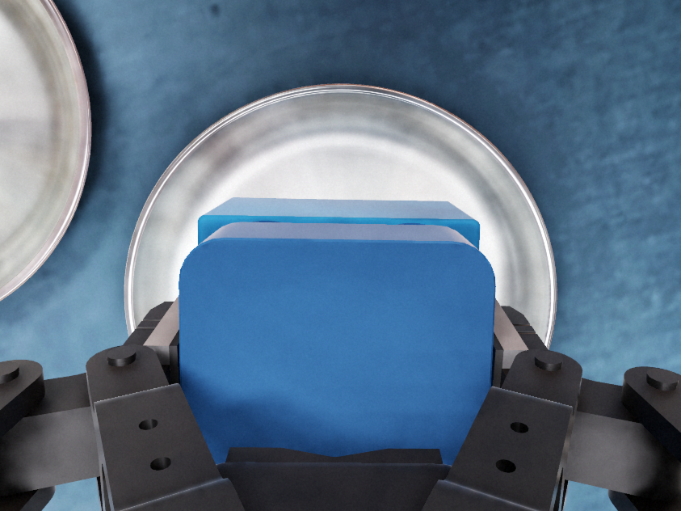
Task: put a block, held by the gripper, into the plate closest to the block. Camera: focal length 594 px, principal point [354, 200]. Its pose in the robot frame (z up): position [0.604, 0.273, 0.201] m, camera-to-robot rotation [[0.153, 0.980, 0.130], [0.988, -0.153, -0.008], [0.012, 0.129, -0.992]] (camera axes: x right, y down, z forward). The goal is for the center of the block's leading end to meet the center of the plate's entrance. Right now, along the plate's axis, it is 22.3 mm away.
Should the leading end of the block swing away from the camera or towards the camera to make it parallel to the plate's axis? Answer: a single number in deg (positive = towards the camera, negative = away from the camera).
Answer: 0.7
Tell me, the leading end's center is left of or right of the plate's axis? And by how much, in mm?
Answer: Left, 1.1 mm
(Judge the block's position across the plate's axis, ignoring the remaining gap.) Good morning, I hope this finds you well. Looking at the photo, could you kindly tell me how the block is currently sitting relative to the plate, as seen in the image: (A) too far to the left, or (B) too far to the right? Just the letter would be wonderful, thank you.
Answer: A
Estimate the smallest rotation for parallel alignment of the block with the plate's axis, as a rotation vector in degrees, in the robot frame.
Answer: [0, 1, 0]
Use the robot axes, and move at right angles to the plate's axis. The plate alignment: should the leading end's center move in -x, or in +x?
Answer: +x
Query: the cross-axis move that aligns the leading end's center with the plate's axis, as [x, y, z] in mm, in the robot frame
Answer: [5.9, 0.0, 0.0]
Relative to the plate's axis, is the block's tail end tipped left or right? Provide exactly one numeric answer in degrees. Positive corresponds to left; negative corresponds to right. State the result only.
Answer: -0.3
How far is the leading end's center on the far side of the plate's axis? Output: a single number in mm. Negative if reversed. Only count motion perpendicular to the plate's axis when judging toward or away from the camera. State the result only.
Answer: -5.8
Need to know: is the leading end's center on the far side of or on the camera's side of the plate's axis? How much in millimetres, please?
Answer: Camera's side, 5.8 mm
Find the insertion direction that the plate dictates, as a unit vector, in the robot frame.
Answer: [0.00, 0.00, -1.00]
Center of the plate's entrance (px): [342, 304]
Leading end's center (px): [338, 307]
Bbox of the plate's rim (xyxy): [135, 93, 547, 495]
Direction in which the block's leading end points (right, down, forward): [-0.02, -0.12, 0.99]
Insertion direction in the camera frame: [-0.01, -0.13, 0.99]
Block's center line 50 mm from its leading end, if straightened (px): [335, 384]
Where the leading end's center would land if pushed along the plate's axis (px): [339, 286]
